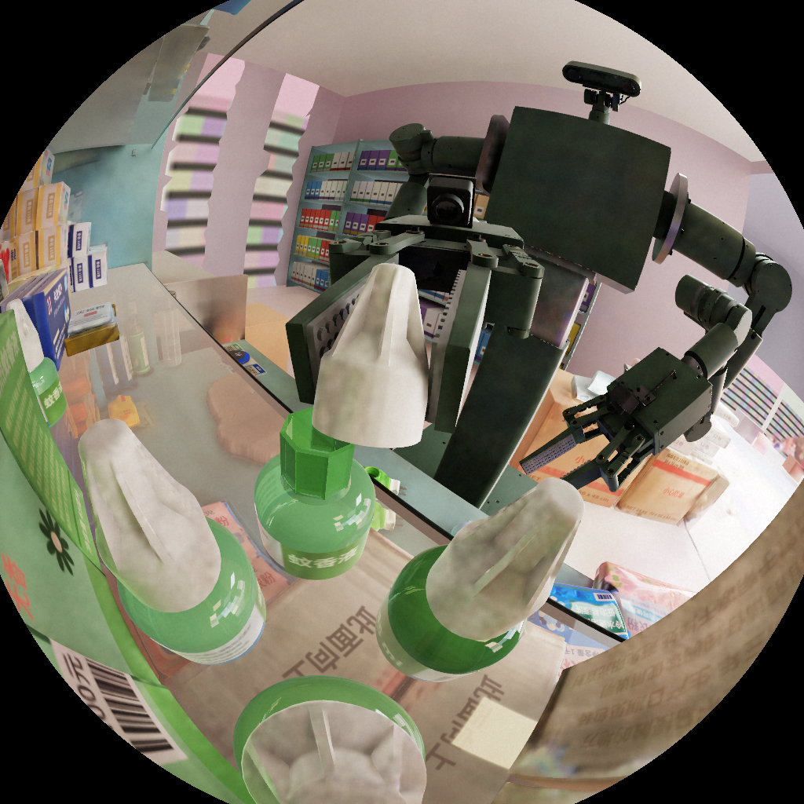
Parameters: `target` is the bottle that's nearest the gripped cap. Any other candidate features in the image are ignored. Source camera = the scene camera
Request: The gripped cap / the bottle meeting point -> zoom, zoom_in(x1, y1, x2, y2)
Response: zoom_in(170, 240, 490, 560)
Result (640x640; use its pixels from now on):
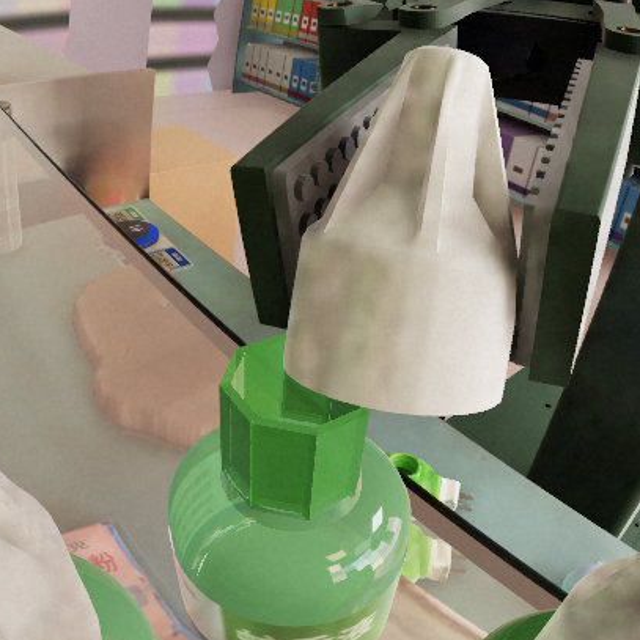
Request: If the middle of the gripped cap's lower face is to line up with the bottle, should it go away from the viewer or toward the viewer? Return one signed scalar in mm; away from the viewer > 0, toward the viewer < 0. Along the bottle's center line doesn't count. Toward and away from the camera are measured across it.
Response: 4.9
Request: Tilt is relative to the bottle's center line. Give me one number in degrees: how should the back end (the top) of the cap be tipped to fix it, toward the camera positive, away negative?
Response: +21°
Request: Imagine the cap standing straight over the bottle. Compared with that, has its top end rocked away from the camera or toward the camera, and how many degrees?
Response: Away from the camera, 21 degrees.
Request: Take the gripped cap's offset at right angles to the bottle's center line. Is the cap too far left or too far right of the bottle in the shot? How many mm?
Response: Right, 11.9 mm
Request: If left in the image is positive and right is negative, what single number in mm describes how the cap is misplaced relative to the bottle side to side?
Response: -11.9 mm
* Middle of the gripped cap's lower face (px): (392, 377)
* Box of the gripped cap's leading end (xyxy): [282, 346, 501, 418]
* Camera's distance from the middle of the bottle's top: 8.2 cm
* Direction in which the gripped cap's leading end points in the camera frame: [-0.18, 0.97, 0.18]
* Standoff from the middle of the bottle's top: 6.6 mm
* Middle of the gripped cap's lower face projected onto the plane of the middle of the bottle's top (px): (384, 416)
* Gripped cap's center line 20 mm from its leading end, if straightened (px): (425, 227)
